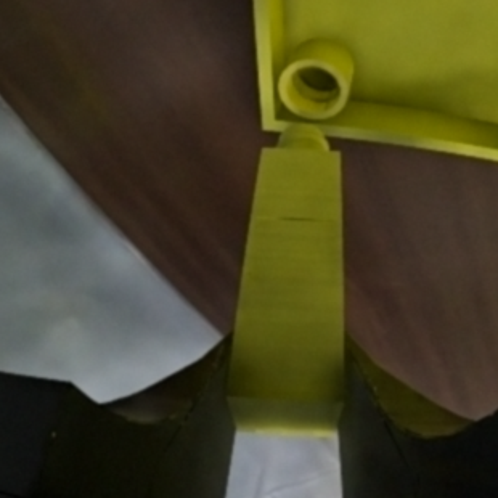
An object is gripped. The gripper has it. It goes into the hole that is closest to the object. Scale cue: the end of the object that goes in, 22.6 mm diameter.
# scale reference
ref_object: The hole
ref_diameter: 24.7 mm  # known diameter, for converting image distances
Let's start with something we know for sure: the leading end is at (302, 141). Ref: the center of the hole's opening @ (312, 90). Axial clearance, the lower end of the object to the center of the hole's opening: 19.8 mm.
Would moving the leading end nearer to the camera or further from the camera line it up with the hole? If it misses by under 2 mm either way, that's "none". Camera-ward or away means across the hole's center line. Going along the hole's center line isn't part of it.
Nearer

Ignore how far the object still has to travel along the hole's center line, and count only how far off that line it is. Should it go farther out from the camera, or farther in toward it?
Farther in toward the camera, 15.2 mm.

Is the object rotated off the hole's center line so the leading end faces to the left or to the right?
Left

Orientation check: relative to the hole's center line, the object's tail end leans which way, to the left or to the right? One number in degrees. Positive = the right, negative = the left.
+8
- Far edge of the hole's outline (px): (305, 111)
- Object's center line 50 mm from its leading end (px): (296, 222)
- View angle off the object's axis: 37°
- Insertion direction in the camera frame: [0.18, -0.79, 0.59]
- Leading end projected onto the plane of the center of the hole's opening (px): (309, 117)
